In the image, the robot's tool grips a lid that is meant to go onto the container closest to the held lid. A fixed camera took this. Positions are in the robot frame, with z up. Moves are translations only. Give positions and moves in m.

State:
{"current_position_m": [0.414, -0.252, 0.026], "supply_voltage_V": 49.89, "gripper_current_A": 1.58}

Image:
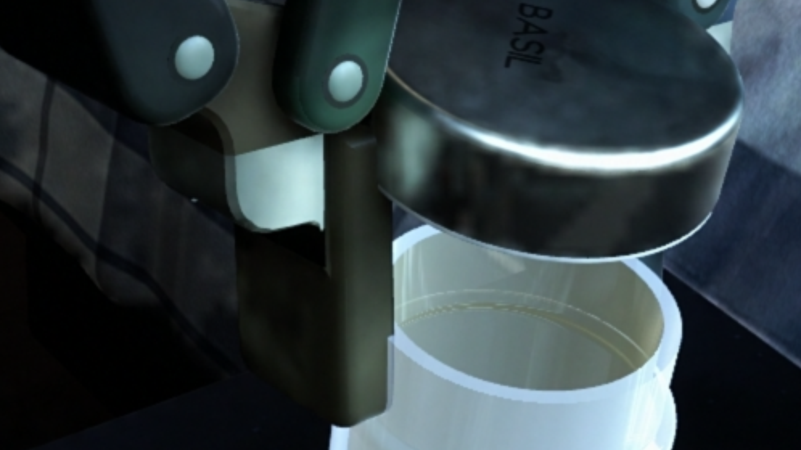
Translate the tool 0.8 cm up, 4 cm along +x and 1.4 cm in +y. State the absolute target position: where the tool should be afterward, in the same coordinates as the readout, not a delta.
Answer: [0.454, -0.238, 0.034]
